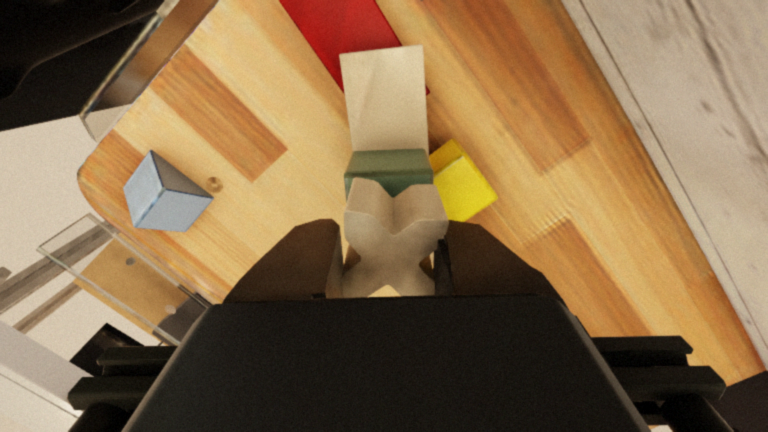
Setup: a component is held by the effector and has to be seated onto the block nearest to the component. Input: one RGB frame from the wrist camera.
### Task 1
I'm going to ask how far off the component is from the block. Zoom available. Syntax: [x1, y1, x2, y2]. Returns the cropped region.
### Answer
[300, 100, 470, 270]
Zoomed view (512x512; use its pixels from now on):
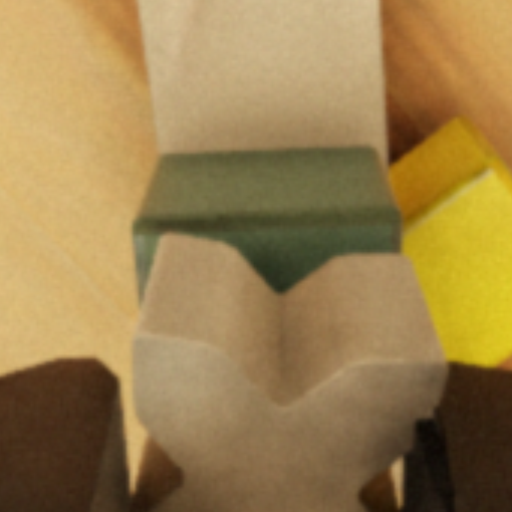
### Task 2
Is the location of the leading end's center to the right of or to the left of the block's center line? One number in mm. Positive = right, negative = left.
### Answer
0
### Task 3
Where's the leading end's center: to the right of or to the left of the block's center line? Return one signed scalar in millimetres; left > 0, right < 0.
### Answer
0
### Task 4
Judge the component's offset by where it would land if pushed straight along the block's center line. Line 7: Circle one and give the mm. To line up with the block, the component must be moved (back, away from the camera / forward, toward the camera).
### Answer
Back, away from the camera, 3 mm
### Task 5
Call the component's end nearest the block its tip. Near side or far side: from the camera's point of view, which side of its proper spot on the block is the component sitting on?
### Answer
Near side
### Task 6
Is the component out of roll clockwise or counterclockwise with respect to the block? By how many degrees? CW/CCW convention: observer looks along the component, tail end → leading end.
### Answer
8° clockwise
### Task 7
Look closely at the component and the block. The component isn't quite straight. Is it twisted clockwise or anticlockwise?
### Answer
clockwise
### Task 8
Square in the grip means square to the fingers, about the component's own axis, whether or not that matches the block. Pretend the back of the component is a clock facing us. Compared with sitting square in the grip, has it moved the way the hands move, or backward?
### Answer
It has moved the way the hands move, 8°.
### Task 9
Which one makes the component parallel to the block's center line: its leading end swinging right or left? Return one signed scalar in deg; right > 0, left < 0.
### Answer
0
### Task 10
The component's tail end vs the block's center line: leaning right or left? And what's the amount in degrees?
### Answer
0°
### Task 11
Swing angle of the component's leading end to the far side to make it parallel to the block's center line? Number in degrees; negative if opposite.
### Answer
0
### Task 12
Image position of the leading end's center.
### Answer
(273, 358)
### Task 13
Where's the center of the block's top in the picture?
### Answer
(271, 344)
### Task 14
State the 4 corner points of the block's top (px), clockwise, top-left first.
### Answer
(128, 220), (404, 209), (400, 457), (151, 465)
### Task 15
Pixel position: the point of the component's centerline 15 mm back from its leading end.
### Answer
(273, 429)
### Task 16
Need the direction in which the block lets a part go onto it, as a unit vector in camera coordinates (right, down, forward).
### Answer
[0.00, -0.42, 0.91]
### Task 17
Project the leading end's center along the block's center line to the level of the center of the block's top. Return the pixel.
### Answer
(272, 319)
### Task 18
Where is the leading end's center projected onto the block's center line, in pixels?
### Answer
(272, 384)
